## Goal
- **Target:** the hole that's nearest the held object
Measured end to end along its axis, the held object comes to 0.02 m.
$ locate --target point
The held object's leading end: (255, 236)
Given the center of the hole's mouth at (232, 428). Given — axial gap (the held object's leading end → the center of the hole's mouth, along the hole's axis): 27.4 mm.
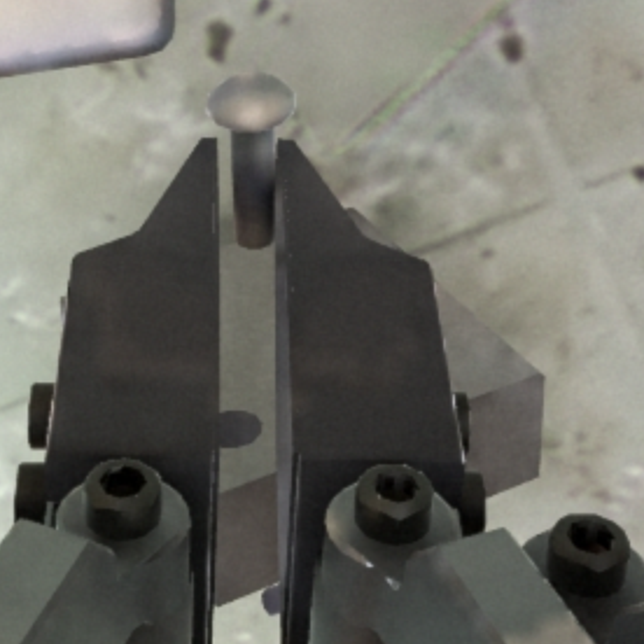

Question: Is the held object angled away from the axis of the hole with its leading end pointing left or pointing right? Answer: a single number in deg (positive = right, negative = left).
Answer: 0

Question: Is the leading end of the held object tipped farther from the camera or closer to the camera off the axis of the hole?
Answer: Farther

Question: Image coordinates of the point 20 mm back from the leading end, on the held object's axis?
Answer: (251, 87)

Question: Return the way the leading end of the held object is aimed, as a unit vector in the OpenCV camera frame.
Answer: [0.02, 0.81, 0.58]

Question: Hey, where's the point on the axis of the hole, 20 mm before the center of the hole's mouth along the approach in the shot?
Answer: (225, 286)

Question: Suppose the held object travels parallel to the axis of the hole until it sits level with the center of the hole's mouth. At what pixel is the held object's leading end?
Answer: (263, 436)

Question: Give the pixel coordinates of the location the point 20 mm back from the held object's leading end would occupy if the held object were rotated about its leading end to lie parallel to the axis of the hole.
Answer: (249, 72)

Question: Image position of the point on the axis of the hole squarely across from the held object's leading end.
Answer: (222, 230)

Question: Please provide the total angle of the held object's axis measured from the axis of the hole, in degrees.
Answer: 9 degrees
